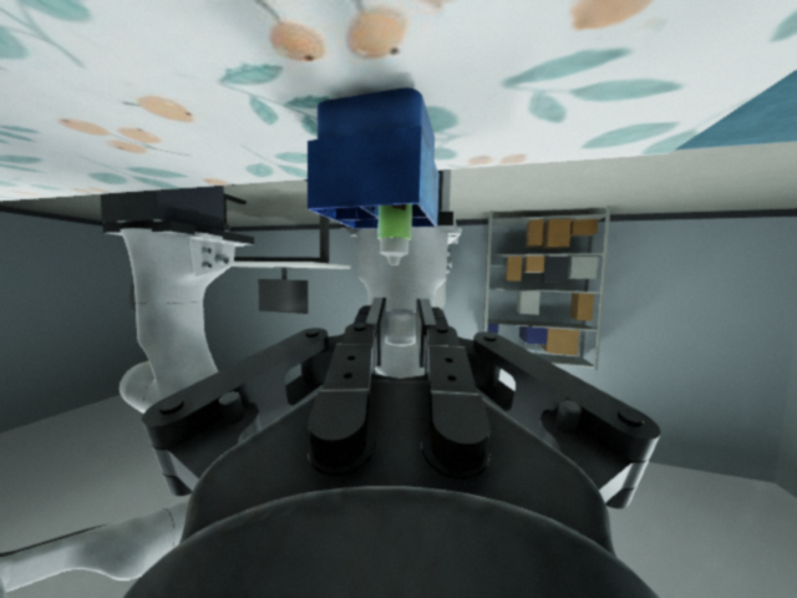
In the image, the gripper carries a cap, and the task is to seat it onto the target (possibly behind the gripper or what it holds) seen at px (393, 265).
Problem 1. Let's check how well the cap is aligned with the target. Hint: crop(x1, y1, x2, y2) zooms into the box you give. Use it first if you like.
crop(330, 230, 460, 360)
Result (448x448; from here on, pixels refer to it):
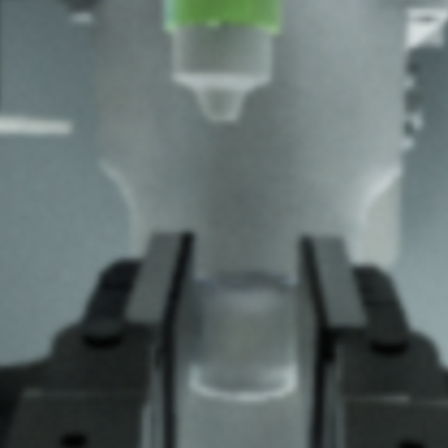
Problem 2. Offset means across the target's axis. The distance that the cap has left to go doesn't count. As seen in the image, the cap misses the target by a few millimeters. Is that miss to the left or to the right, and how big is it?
To the right, 4.6 mm
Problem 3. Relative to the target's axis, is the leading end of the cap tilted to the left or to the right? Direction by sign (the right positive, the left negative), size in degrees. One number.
0
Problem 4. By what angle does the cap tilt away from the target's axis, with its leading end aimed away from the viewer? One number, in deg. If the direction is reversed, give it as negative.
-1
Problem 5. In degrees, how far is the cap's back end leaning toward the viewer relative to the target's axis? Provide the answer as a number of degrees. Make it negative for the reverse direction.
-1
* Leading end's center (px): (245, 277)
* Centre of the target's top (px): (220, 119)
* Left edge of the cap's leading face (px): (191, 276)
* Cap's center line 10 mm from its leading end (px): (243, 336)
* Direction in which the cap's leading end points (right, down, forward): [0.02, -1.00, -0.09]
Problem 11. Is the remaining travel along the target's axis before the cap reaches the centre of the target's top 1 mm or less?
No
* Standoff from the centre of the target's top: 25.5 mm
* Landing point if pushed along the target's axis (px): (249, 122)
